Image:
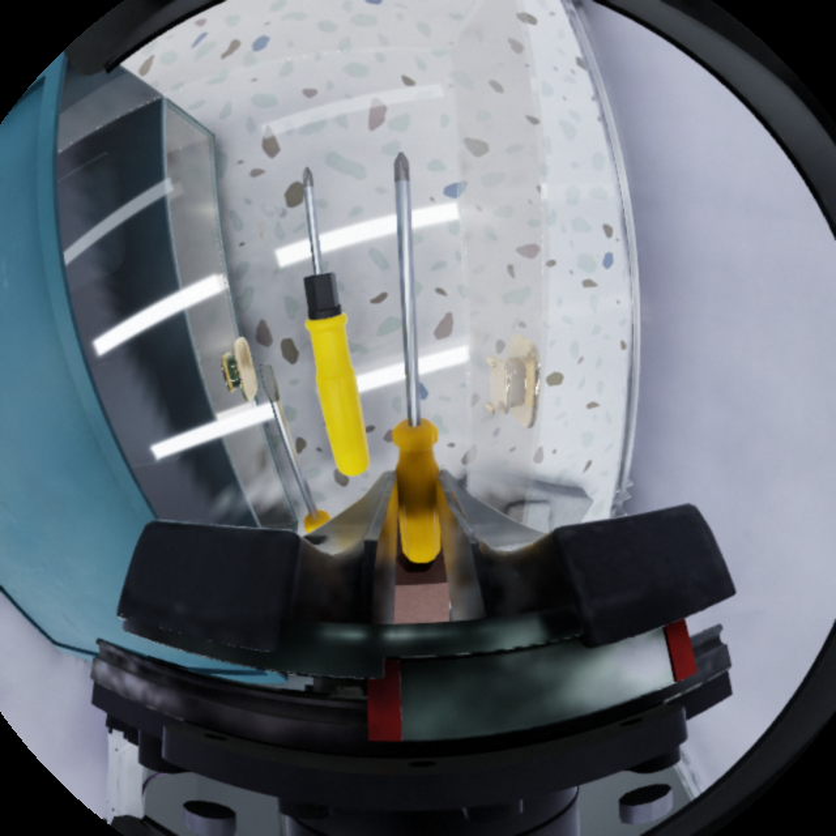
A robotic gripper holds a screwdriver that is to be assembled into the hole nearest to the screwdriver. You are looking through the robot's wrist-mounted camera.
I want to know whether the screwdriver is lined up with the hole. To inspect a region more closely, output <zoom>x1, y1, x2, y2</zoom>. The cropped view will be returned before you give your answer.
<zoom>330, 450, 510, 630</zoom>
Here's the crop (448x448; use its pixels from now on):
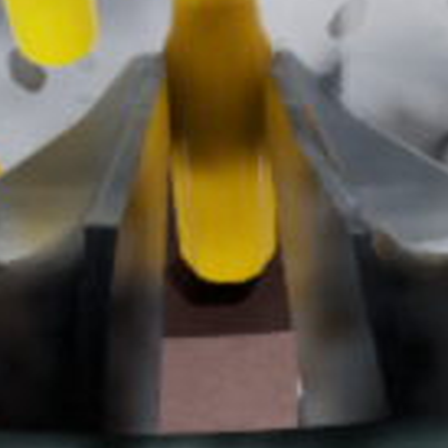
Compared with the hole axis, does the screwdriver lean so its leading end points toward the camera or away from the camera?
Toward
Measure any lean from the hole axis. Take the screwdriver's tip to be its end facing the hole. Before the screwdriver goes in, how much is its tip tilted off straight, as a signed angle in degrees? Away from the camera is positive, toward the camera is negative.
-3°
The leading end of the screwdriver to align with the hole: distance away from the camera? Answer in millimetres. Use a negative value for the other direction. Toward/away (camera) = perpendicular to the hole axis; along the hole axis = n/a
2.5
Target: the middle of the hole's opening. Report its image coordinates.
(215, 271)
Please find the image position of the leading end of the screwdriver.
(228, 254)
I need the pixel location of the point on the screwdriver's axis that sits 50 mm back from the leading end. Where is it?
(216, 38)
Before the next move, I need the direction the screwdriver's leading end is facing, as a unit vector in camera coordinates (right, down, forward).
[0.04, 0.90, 0.42]
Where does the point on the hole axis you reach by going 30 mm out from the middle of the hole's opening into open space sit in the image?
(207, 166)
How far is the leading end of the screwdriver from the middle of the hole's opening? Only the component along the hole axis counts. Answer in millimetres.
8.2 mm
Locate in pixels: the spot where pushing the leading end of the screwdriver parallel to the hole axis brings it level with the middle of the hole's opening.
(229, 280)
